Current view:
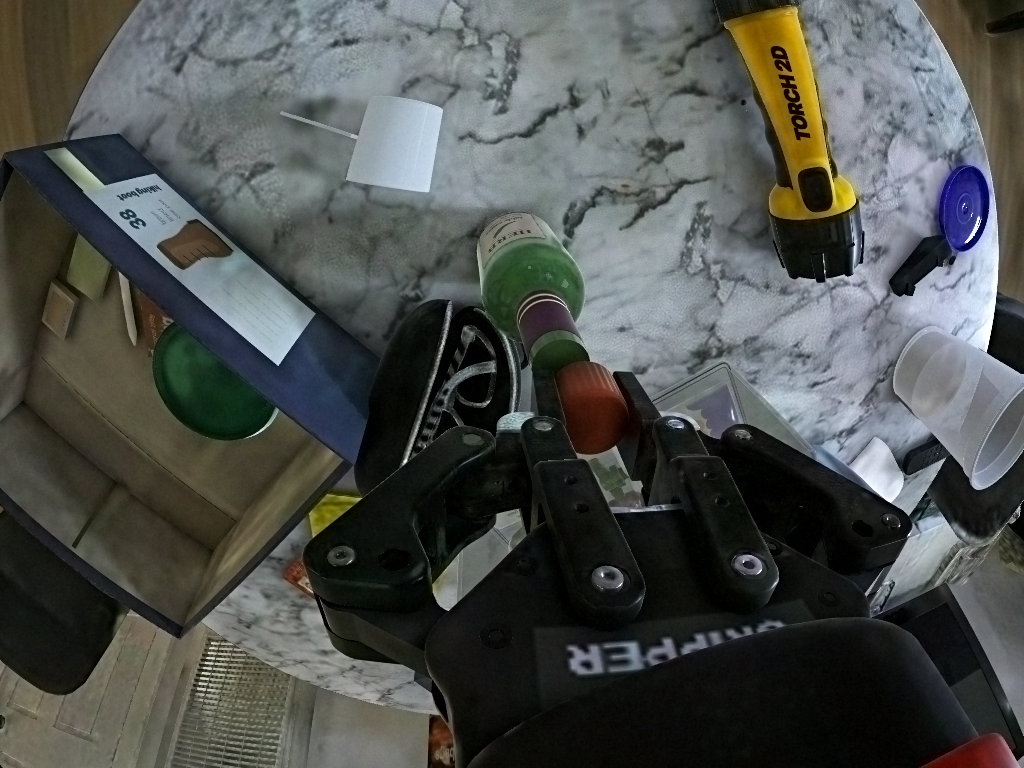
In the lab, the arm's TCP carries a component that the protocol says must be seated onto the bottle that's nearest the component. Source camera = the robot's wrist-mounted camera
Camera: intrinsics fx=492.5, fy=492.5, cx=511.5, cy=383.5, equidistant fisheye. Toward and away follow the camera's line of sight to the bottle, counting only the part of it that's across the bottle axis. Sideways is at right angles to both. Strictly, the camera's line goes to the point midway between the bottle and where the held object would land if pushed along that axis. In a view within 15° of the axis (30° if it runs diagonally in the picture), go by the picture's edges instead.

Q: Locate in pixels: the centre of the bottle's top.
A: x=561, y=366
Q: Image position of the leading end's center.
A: x=582, y=392
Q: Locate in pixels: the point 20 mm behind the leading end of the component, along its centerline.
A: x=592, y=421
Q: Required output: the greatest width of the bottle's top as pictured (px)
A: 60 px
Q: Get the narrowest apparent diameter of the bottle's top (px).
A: 51 px
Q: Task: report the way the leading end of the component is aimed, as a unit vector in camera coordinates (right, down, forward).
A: [-0.03, -0.43, 0.90]
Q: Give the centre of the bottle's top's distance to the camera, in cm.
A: 17.0 cm
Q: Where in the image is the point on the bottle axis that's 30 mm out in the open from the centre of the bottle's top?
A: x=578, y=414
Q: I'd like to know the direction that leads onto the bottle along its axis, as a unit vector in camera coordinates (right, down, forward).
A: [-0.08, -0.50, 0.86]
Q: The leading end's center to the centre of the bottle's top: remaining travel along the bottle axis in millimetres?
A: 5.7 mm
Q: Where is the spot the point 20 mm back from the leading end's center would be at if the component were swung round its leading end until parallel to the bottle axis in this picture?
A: x=595, y=425
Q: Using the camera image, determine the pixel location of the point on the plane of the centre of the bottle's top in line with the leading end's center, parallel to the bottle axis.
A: x=578, y=384
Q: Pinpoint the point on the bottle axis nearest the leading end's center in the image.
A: x=564, y=374
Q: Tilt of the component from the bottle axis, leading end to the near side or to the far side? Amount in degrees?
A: far side, 5 degrees
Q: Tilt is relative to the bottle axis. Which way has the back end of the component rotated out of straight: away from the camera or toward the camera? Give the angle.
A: Toward the camera, 5°
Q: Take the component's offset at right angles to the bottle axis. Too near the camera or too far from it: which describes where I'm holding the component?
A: Too far from it.
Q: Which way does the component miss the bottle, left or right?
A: right
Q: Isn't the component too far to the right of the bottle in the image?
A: Yes
